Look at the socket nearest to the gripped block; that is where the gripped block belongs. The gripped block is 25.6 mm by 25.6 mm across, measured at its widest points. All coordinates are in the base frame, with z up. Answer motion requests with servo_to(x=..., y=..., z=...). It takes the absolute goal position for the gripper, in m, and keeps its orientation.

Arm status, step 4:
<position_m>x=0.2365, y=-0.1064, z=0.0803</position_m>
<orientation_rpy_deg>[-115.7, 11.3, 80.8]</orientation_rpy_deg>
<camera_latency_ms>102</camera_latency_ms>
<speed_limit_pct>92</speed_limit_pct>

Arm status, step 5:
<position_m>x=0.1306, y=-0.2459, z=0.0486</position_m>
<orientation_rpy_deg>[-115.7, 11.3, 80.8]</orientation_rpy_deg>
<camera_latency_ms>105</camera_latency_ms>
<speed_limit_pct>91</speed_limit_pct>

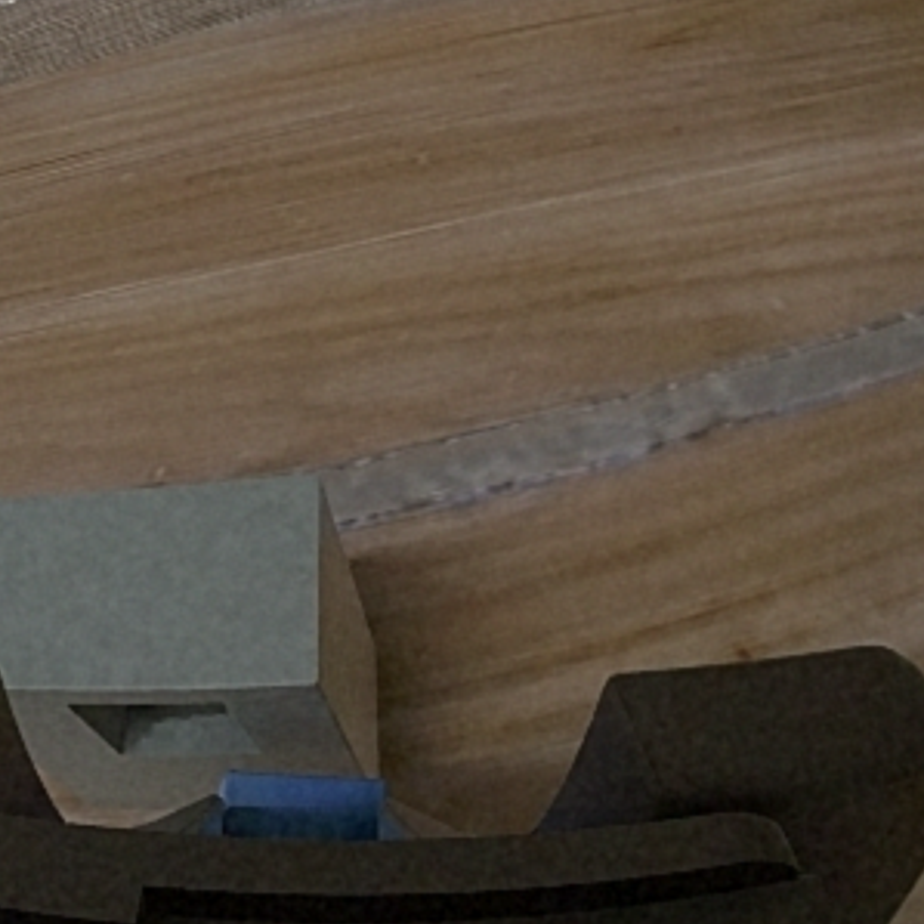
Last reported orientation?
[-115.7, 11.3, 80.8]
